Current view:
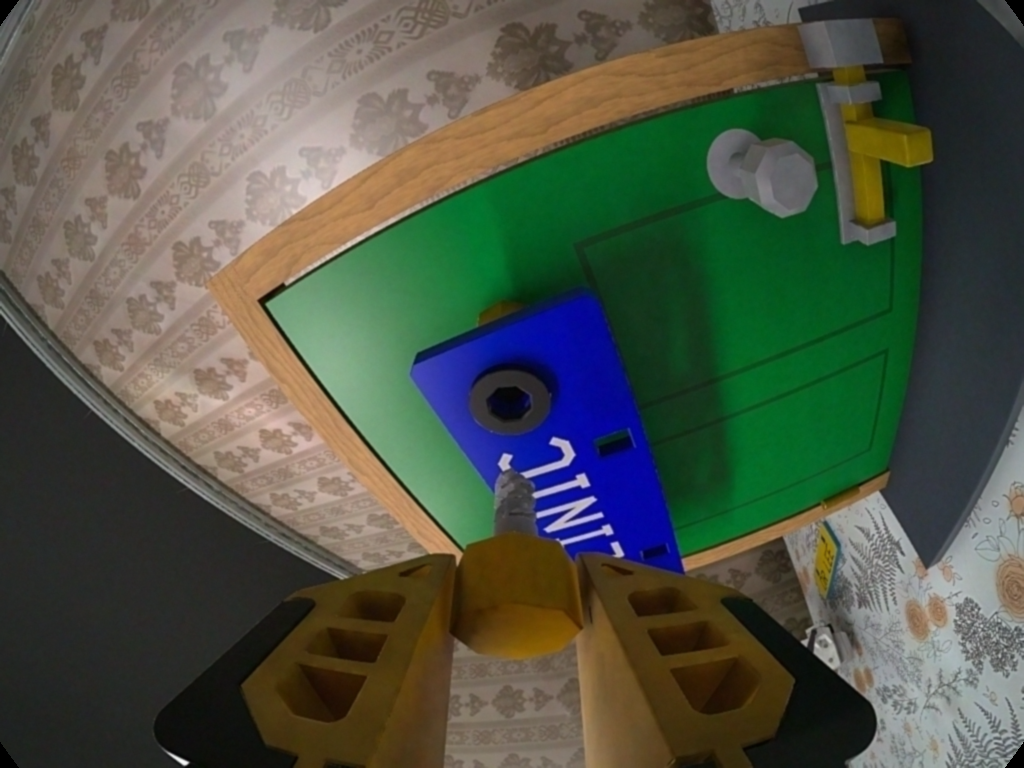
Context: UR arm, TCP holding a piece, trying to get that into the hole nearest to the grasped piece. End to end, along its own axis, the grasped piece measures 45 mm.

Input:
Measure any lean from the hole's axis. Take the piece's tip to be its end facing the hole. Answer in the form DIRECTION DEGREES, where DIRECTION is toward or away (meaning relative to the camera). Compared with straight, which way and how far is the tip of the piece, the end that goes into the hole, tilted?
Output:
away 5

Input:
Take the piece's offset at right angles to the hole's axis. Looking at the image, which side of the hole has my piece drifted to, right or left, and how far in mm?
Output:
Right, 1.4 mm

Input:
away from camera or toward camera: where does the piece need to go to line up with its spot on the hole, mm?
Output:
toward camera, 8.2 mm

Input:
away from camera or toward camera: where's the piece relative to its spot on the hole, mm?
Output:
away from camera, 8.2 mm
